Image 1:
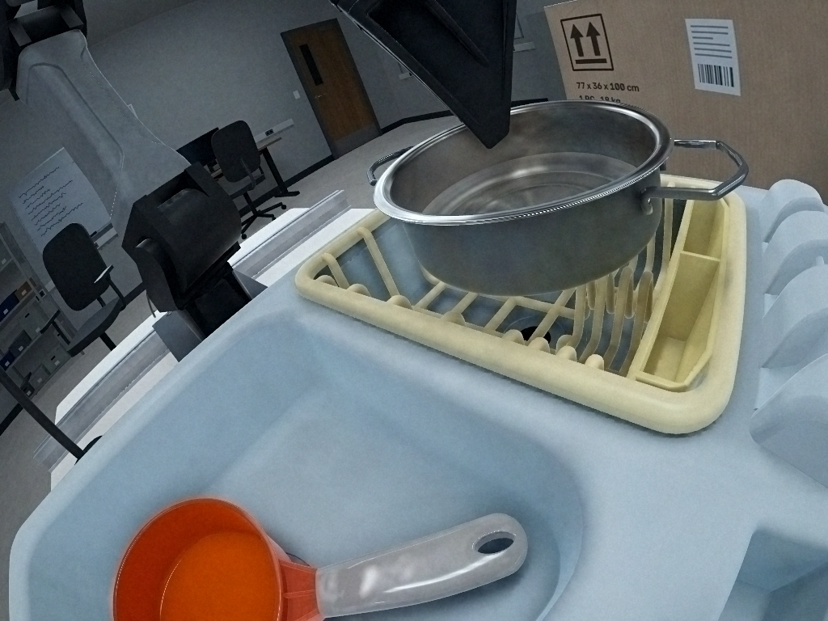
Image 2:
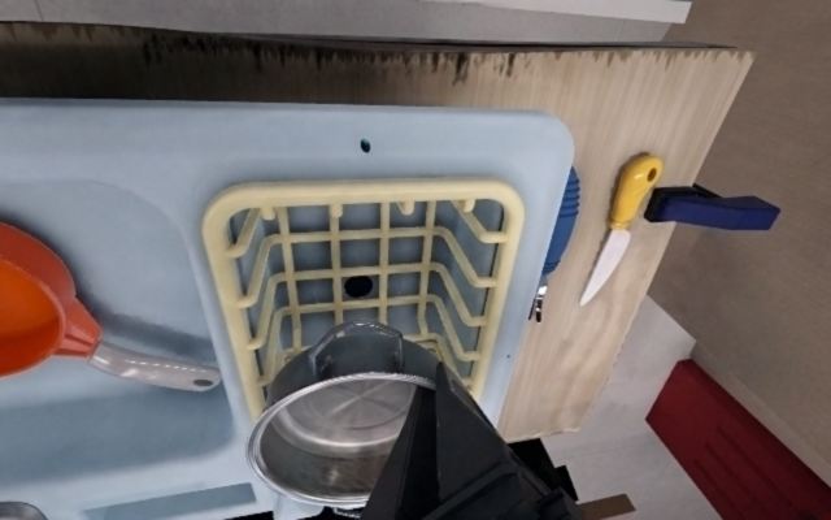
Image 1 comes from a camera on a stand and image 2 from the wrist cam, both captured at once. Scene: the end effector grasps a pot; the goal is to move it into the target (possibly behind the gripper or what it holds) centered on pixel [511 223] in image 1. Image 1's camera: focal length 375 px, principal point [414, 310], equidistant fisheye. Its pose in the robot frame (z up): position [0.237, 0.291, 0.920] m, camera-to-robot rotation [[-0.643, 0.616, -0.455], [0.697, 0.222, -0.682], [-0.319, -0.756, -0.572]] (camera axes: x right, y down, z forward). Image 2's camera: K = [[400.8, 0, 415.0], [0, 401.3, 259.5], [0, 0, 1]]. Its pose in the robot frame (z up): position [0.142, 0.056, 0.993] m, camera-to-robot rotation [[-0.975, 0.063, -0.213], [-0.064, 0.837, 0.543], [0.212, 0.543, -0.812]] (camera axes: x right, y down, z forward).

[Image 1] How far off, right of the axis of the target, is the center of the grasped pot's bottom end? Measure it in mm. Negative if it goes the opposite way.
9.6
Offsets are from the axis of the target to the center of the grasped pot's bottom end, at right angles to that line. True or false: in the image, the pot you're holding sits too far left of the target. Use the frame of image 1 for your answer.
False
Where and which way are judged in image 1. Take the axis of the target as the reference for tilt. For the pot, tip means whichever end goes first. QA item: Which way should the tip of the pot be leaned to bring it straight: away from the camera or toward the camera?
The tip should be leaned 3° toward the camera.
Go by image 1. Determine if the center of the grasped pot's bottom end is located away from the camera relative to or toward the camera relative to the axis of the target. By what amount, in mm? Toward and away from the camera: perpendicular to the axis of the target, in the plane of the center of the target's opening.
toward, 16.1 mm
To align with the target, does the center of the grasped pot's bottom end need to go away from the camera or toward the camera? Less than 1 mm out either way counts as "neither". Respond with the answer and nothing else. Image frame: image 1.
away
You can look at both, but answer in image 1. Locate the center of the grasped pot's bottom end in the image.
[535, 218]
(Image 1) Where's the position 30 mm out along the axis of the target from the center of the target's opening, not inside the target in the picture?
[495, 155]
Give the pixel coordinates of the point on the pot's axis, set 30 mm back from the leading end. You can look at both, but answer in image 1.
[516, 142]
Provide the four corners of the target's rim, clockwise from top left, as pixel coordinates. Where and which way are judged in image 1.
[296, 273], [441, 170], [732, 188], [704, 404]
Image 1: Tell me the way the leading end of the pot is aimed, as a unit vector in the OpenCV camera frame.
[0.36, 0.71, 0.60]
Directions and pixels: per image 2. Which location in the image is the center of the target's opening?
[376, 357]
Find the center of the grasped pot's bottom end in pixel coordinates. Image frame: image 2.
[362, 394]
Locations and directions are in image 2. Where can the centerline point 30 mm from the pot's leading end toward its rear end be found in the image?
[364, 448]
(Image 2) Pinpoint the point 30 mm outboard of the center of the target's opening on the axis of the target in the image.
[385, 406]
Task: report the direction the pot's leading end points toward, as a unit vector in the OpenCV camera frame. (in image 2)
[-0.15, -0.55, 0.82]
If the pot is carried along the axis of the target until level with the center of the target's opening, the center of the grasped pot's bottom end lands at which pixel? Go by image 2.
[360, 381]
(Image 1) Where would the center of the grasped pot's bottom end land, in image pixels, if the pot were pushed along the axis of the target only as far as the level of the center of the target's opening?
[539, 237]
